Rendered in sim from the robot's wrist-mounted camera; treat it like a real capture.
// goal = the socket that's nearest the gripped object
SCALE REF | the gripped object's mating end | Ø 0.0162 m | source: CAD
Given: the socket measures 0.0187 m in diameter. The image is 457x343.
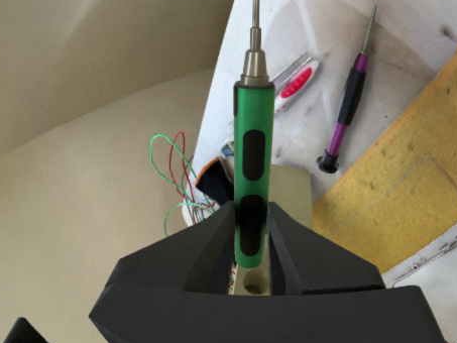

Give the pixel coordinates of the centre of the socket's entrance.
(256, 281)
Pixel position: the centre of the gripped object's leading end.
(249, 258)
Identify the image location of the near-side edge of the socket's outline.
(252, 294)
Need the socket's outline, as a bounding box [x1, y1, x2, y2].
[242, 269, 270, 294]
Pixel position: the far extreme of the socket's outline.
(260, 269)
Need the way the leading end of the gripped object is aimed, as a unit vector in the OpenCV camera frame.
[-0.01, 0.86, 0.52]
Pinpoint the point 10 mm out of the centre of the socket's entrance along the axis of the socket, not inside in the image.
(258, 276)
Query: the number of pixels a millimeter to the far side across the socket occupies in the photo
1.4
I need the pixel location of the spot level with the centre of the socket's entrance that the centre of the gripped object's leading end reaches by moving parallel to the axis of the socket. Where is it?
(243, 278)
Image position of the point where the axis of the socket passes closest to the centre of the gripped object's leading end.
(264, 263)
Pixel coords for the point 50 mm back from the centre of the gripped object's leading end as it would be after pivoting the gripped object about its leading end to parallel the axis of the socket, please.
(262, 205)
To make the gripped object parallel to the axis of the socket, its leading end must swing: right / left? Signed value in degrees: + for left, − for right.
9
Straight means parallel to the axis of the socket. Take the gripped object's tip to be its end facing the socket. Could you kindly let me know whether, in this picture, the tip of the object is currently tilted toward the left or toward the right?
The tip is tilted toward the right.
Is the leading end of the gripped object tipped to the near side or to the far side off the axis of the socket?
near side
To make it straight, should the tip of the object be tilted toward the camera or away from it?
The tip should be tilted 13° away from the camera.
